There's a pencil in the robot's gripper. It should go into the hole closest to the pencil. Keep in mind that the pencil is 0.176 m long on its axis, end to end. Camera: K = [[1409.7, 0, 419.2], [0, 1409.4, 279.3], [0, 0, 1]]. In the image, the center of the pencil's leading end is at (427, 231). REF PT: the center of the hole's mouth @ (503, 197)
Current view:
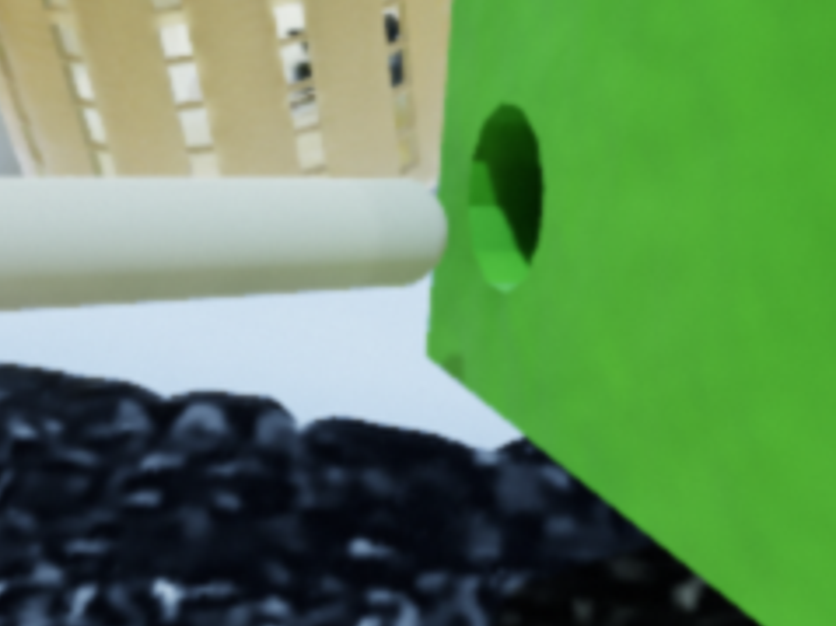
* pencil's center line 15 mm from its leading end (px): (228, 237)
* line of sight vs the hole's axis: 67°
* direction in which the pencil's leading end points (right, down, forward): [0.84, -0.04, 0.54]
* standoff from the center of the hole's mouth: 4 mm
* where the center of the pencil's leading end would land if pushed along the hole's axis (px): (486, 231)
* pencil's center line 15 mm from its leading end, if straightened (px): (212, 229)
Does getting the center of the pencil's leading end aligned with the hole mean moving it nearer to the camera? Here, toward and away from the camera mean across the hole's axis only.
yes
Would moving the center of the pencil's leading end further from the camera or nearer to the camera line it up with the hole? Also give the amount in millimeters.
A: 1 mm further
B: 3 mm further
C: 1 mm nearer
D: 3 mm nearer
D
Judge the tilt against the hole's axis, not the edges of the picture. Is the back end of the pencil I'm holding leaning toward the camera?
Yes.
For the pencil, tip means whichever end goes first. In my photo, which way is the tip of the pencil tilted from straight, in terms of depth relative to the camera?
Away from the camera
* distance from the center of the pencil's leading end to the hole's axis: 4 mm
